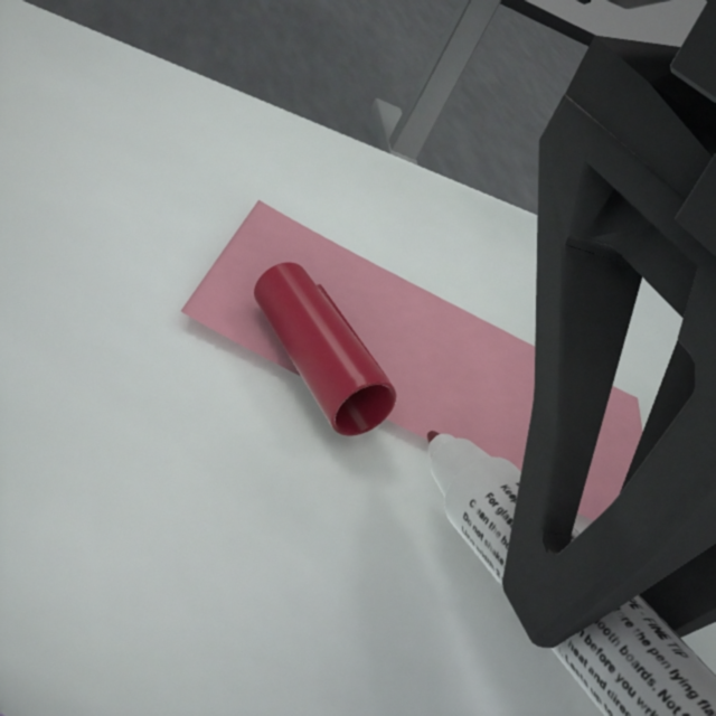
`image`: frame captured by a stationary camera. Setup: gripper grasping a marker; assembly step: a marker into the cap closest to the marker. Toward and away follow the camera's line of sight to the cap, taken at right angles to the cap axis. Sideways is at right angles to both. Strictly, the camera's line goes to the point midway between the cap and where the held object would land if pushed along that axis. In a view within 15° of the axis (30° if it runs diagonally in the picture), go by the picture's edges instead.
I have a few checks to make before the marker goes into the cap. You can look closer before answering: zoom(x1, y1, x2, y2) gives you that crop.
zoom(260, 320, 470, 530)
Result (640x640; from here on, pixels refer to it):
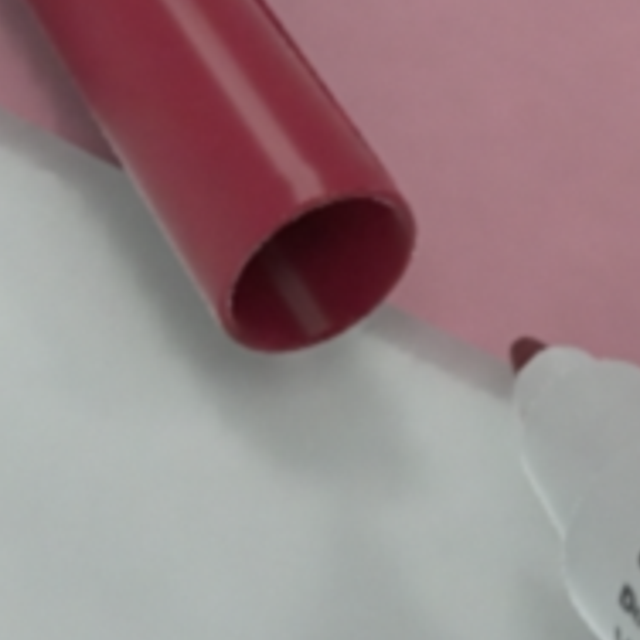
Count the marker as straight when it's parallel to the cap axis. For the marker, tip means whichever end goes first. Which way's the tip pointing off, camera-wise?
Away from the camera.
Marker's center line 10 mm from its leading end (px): (577,412)
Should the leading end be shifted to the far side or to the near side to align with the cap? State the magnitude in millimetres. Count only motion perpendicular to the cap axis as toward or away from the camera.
6.0 mm to the near side
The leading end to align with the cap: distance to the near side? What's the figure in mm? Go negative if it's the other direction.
6.0
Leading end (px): (515,342)
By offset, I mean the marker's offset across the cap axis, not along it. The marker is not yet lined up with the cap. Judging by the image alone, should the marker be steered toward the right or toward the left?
Toward the left
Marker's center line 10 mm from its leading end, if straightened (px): (588,443)
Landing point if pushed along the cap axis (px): (446,246)
